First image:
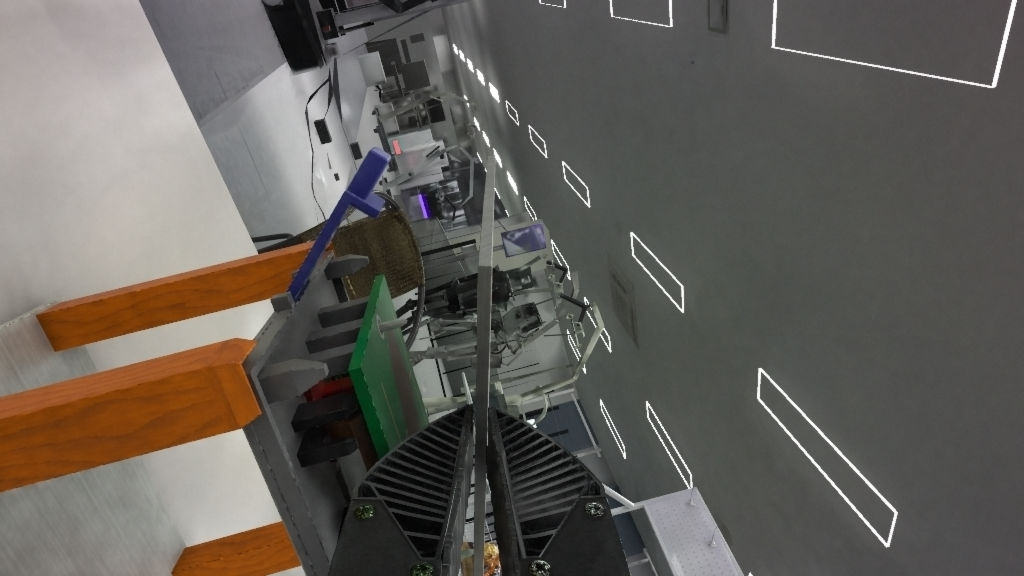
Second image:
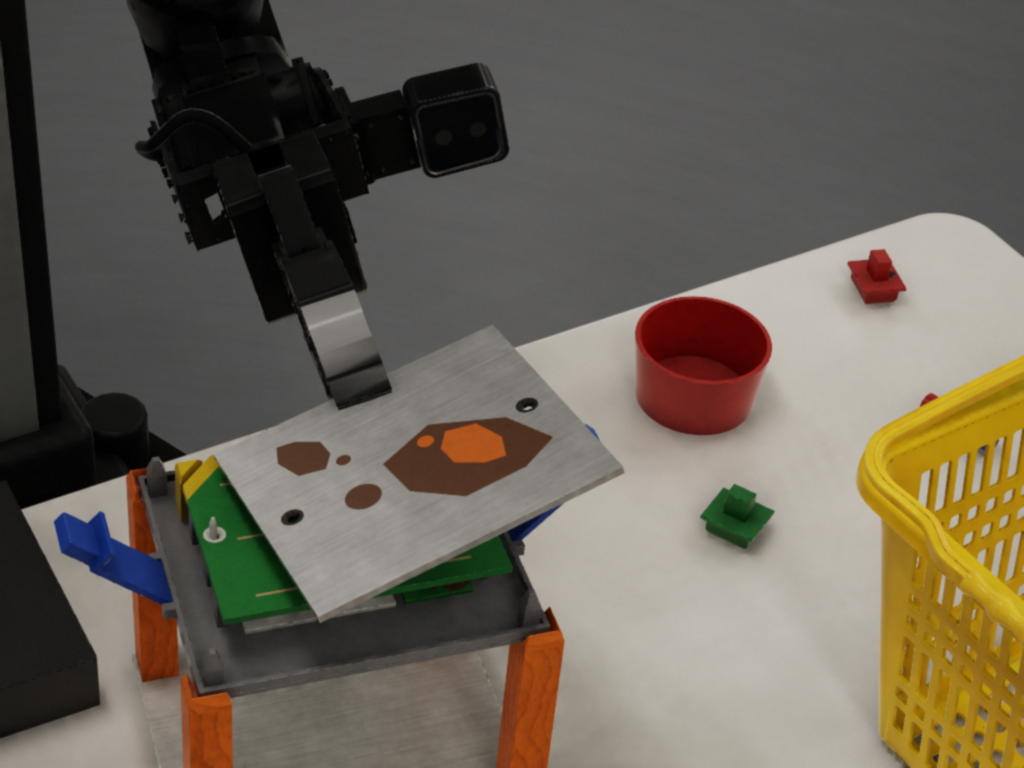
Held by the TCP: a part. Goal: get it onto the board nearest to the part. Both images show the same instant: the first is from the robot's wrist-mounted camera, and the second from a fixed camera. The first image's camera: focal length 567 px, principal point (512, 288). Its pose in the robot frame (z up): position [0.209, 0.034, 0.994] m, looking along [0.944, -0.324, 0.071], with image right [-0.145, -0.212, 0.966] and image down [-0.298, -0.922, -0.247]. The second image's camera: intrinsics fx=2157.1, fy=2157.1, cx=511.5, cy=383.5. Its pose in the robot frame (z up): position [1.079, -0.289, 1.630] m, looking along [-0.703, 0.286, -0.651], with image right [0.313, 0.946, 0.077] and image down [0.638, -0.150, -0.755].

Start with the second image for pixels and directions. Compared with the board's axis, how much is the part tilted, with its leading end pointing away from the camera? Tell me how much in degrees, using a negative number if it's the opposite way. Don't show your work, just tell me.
-2
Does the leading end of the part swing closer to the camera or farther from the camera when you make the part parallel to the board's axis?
Farther
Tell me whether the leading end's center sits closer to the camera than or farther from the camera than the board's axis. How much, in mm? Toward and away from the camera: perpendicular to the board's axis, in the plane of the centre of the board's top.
Closer, 4.5 mm
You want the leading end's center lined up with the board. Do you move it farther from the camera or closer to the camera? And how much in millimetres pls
Farther, 4.5 mm
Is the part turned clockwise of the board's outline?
No.
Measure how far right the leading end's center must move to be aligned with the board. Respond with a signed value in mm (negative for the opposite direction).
-30.6
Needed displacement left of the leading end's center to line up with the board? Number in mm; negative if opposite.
30.6
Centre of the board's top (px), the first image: (419, 450)
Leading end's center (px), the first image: (480, 356)
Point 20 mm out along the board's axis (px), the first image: (466, 437)
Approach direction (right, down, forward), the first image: [-0.97, 0.25, -0.07]
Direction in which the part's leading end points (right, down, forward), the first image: [-1.00, -0.03, -0.03]
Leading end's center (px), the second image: (413, 466)
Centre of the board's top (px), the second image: (341, 512)
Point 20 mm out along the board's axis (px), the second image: (342, 480)
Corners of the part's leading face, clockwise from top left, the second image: (215, 461), (494, 330), (624, 473), (320, 623)
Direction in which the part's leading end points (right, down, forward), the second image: [0.20, 0.77, 0.61]
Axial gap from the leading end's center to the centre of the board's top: 34.1 mm
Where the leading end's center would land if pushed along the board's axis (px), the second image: (409, 523)
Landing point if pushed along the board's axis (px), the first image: (402, 377)
